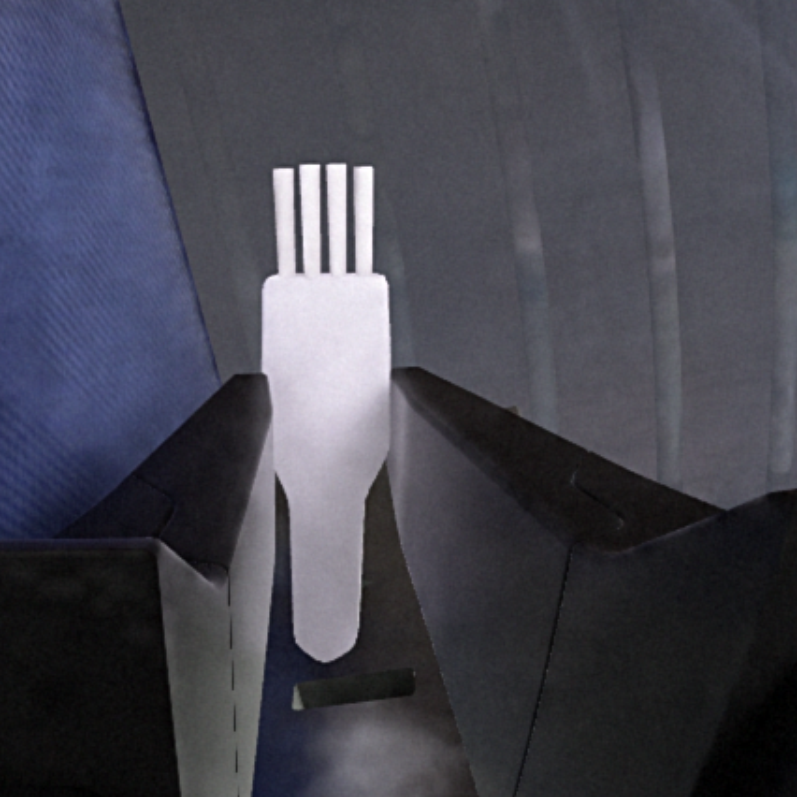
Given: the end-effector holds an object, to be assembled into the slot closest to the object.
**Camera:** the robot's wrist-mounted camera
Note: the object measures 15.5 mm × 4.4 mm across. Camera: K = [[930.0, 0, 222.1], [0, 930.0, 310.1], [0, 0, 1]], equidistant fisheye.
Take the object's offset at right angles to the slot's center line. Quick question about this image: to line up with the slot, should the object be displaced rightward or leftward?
It should be displaced rightward.
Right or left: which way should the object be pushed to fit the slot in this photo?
It should be pushed to the right.
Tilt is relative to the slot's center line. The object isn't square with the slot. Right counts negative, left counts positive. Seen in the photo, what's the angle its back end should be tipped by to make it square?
13.6°
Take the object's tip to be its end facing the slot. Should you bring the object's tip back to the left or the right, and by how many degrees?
The right, 13.6°
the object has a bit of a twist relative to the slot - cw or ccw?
cw
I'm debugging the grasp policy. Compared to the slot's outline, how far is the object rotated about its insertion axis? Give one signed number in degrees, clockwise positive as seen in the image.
2.2°
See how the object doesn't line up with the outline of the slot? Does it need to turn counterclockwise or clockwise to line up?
counterclockwise
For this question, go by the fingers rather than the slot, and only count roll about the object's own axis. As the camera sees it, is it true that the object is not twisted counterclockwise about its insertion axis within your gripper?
Yes
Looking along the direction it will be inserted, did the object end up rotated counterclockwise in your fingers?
No
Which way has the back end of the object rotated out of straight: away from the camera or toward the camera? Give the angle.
Away from the camera, 11.4°
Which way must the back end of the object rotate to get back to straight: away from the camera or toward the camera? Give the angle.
Toward the camera, 11.4°
